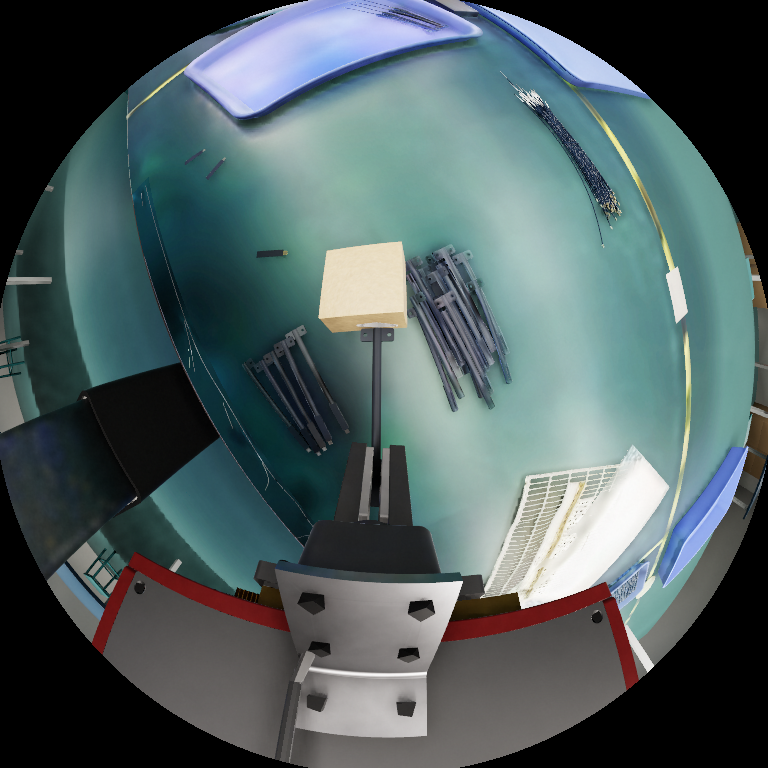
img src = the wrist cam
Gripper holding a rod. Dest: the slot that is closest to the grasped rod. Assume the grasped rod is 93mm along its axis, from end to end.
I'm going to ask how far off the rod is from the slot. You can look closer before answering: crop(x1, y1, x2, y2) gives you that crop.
crop(310, 280, 480, 450)
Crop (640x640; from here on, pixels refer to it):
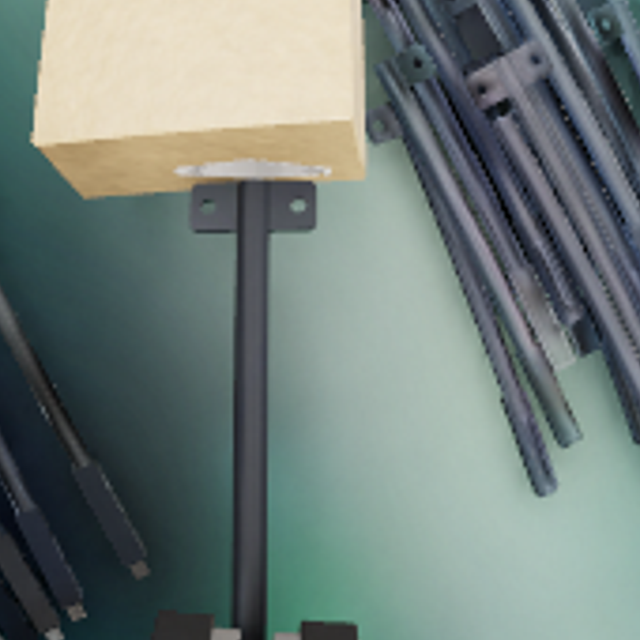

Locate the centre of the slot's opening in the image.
(252, 169)

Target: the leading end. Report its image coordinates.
(253, 182)

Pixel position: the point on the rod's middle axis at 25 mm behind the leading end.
(251, 352)

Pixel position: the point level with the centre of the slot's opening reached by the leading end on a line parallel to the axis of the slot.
(253, 159)

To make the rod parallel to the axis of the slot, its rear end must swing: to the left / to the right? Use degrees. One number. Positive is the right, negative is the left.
-0.1

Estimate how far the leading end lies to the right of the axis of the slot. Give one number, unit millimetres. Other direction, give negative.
0.2

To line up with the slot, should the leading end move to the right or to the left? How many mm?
0.2 mm left

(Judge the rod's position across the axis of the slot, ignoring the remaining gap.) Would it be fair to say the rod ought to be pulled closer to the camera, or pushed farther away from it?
pushed

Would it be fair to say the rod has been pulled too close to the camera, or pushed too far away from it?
pulled
